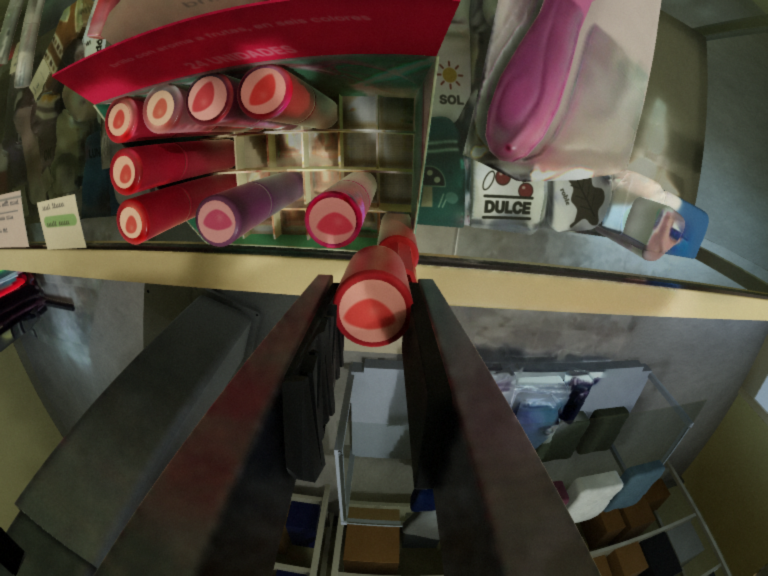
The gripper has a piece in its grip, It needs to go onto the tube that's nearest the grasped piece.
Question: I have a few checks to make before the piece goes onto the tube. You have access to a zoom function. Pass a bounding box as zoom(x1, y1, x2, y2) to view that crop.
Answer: zoom(250, 170, 460, 380)
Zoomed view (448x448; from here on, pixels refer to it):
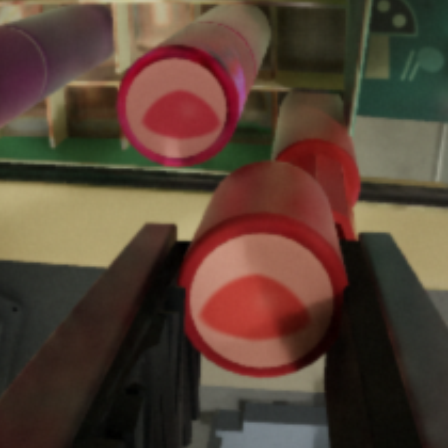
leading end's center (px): [269, 221]
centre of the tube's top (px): [314, 245]
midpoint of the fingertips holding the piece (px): [264, 309]
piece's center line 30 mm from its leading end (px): [261, 302]
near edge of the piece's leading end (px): [272, 159]
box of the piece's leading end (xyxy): [206, 159, 332, 281]
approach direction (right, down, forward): [0.03, -0.41, 0.91]
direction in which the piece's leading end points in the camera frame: [0.00, -0.30, 0.96]
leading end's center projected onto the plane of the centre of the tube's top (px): [271, 205]
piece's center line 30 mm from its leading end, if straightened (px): [253, 335]

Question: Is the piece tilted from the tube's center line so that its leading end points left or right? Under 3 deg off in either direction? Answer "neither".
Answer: neither

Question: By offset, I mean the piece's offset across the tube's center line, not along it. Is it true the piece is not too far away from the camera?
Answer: Yes

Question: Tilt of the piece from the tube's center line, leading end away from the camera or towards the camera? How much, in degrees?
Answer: away, 7 deg

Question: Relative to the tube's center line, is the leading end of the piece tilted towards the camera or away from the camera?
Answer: away
